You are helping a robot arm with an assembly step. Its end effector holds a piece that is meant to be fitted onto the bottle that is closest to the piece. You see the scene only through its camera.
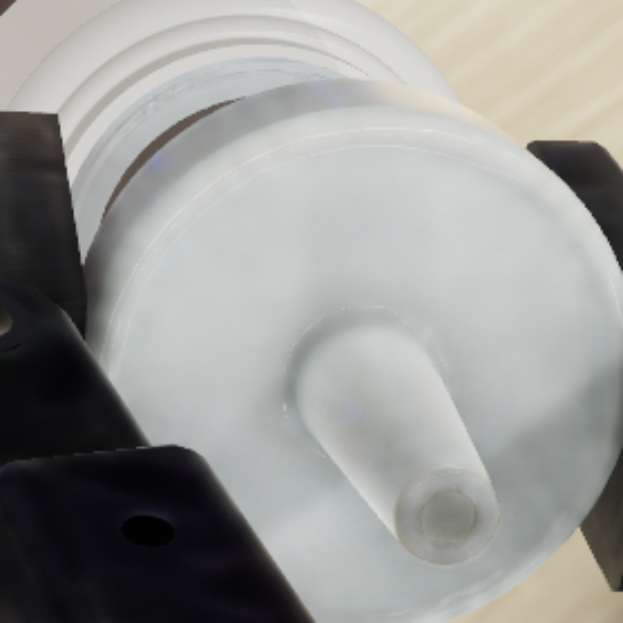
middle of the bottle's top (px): (269, 271)
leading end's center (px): (334, 336)
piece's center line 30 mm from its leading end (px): (434, 492)
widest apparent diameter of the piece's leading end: 531 px
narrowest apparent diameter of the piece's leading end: 496 px
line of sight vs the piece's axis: 22°
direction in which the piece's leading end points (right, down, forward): [-0.05, -0.19, 0.98]
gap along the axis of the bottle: 18 mm
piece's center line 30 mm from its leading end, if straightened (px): (454, 458)
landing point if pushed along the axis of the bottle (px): (282, 284)
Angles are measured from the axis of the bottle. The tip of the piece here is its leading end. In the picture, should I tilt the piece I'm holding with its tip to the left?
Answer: Yes
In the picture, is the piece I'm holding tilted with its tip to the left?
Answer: No
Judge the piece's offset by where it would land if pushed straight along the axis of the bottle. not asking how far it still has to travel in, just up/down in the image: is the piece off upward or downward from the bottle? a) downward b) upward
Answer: a
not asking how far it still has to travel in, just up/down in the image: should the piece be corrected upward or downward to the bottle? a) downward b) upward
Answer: b
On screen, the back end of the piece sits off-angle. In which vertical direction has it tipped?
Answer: Down
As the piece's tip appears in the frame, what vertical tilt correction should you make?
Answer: Tip tilted down
